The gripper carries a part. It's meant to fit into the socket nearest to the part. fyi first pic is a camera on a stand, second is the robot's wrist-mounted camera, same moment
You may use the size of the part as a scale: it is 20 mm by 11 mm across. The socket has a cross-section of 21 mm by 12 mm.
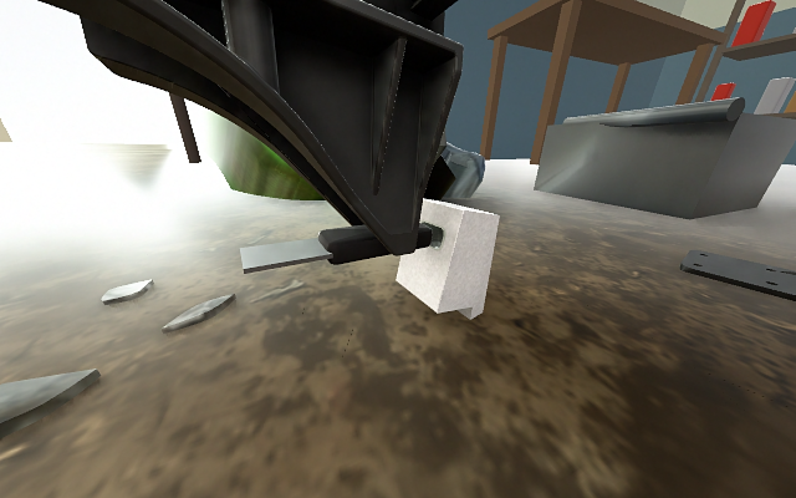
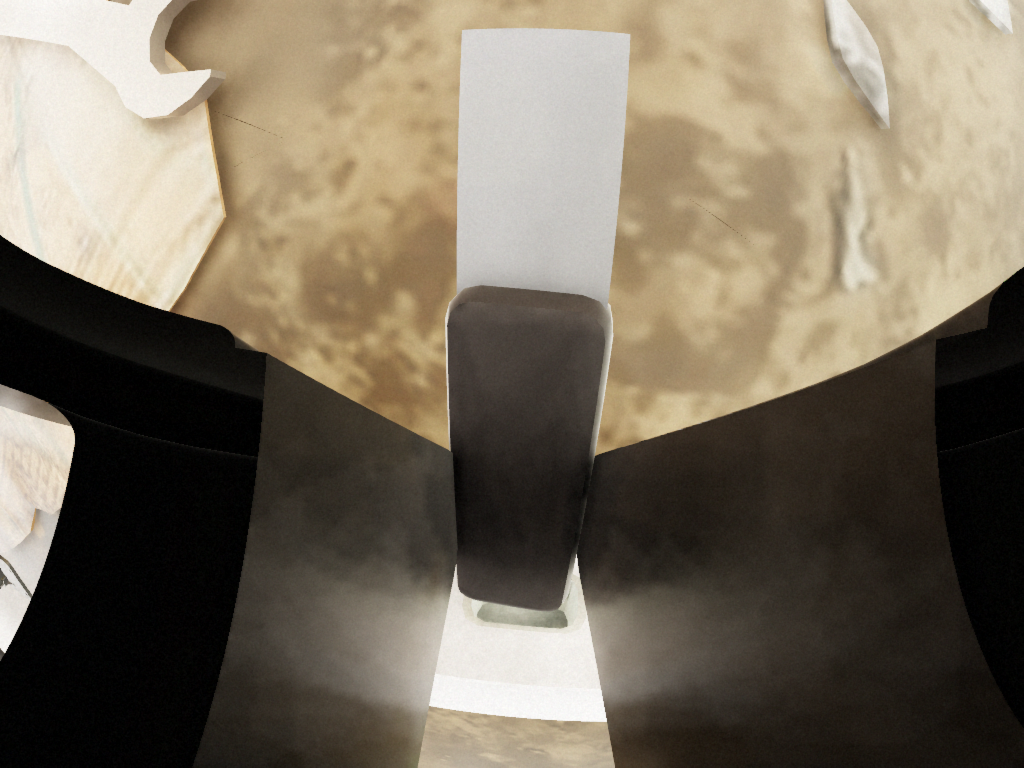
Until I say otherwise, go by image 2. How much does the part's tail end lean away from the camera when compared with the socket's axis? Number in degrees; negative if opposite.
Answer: 10.3
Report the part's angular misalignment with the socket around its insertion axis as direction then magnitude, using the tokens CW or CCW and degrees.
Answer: CW 5.3
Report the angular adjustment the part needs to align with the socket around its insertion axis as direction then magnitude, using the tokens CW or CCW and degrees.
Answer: CCW 5.3
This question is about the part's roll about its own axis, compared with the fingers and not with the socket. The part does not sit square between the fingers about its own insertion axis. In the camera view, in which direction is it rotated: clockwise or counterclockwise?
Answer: Clockwise
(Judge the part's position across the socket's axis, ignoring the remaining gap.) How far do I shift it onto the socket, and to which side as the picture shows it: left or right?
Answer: 2.5 mm to the right
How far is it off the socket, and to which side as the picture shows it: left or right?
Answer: 2.5 mm to the left
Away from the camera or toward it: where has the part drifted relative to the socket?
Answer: Toward it
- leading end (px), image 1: (423, 232)
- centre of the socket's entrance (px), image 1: (430, 234)
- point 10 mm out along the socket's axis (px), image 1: (416, 233)
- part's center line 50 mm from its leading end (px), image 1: (335, 245)
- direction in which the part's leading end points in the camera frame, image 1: [0.84, -0.16, 0.52]
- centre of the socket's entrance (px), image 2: (525, 598)
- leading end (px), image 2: (513, 589)
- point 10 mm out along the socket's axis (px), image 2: (528, 576)
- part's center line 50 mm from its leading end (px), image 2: (529, 334)
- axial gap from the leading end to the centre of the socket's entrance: 7.6 mm
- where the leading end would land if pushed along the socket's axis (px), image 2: (511, 606)
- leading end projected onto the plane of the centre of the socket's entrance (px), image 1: (433, 232)
